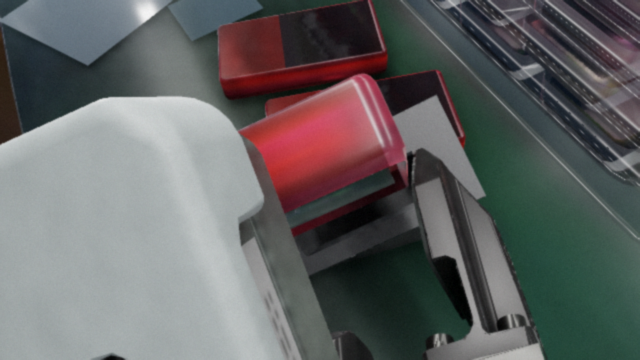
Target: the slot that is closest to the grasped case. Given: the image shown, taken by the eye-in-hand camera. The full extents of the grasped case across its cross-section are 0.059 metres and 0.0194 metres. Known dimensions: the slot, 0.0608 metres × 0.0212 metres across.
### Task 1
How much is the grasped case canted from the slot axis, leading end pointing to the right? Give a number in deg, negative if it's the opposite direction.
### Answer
-1
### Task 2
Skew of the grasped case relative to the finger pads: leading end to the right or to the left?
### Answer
left
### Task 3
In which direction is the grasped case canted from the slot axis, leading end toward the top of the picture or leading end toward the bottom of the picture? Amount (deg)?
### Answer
down, 5°
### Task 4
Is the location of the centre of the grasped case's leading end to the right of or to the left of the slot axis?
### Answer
left
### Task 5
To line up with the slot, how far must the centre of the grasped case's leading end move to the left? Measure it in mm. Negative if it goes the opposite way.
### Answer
-9.9
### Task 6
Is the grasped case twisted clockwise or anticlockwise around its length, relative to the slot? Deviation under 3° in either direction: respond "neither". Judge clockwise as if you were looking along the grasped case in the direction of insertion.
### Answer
neither
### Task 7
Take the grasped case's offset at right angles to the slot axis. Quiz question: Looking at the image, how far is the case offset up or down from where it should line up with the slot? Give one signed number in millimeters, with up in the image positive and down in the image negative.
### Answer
+4.6 mm
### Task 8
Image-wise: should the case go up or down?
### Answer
Down
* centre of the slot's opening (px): (359, 204)
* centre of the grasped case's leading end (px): (333, 193)
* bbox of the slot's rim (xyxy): [283, 148, 438, 257]
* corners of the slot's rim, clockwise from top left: (283, 212), (415, 148), (438, 196), (305, 257)
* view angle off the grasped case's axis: 8°
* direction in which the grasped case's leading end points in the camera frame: [0.17, 0.06, 0.98]
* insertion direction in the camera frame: [0.18, -0.02, 0.98]
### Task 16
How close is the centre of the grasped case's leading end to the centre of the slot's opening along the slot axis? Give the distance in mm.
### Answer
Can't tell exactly from nearly end-on: roughly 0 to 11 mm. A side view would help.
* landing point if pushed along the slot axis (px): (335, 193)
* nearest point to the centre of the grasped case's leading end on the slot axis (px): (357, 205)
